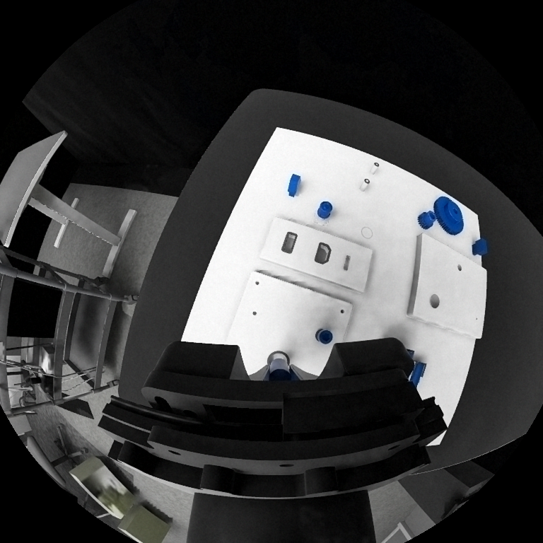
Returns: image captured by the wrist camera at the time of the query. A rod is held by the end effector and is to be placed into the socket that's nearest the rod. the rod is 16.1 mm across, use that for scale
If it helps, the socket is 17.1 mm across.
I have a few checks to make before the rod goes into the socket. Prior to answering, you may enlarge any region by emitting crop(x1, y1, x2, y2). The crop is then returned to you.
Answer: crop(220, 300, 320, 400)
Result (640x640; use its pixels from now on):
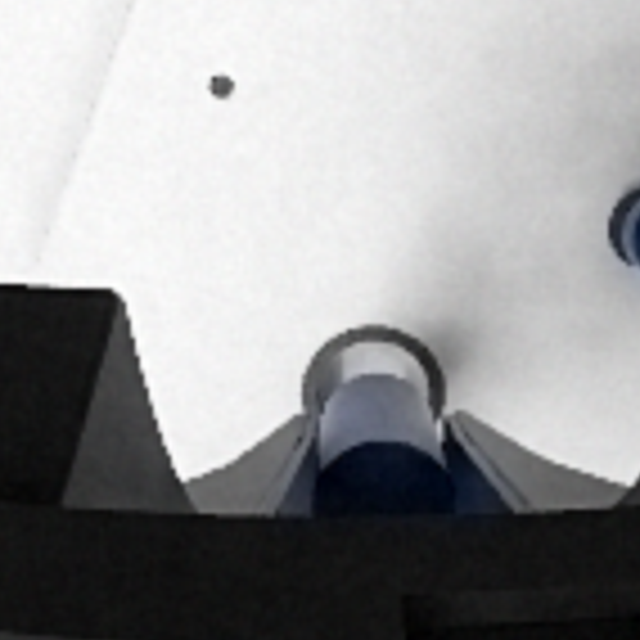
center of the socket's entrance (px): [373, 394]
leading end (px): [376, 425]
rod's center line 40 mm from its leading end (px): [381, 490]
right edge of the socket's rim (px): [430, 394]
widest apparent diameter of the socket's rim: 113 px
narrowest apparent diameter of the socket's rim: 106 px
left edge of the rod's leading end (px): [320, 425]
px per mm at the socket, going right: 6.6

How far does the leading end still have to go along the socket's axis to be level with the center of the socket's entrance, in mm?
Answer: Hard to tell when looking along the axis: about 0 to 18 mm. A look from the side would help.
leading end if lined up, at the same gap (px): [374, 410]
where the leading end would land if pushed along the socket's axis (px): [375, 409]

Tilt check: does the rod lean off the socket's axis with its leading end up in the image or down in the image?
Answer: down

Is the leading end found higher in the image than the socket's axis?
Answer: no

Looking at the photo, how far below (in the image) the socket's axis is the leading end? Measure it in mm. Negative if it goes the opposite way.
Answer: 2.4
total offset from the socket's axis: 2.4 mm
